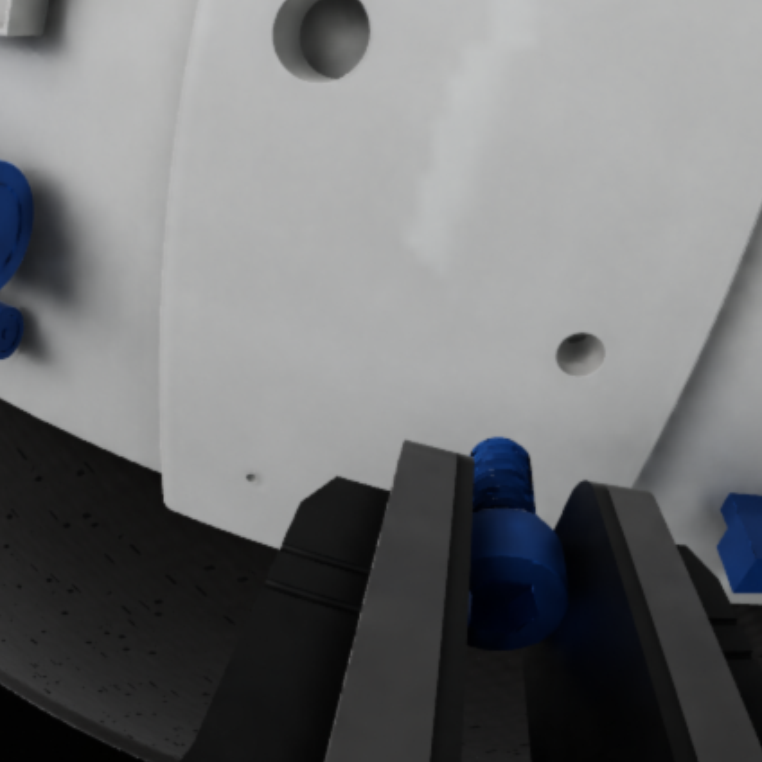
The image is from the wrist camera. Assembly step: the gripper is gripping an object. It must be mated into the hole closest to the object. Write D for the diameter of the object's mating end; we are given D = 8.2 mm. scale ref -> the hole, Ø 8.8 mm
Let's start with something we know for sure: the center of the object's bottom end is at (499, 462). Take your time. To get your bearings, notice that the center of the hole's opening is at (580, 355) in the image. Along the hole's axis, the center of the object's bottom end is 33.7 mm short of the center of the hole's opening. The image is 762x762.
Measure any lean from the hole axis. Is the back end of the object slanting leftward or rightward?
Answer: It slants rightward.
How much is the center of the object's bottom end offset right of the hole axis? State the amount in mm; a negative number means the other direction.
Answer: -14
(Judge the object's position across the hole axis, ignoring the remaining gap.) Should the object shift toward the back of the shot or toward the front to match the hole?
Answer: Toward the back
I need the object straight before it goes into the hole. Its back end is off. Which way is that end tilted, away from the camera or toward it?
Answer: Toward the camera.
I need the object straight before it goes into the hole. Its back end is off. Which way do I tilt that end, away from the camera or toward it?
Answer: Away from the camera.
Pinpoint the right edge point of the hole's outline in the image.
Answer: (604, 352)
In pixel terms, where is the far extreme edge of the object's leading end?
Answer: (503, 488)
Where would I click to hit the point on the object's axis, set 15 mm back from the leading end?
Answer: (499, 527)
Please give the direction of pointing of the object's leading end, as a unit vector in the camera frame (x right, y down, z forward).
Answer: [0.05, -0.17, 0.98]
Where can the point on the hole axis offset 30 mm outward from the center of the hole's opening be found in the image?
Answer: (603, 456)
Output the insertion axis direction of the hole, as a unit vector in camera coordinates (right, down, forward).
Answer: [0.07, -0.34, 0.94]
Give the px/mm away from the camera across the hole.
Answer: 4.7
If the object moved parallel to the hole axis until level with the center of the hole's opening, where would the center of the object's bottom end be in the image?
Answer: (501, 346)
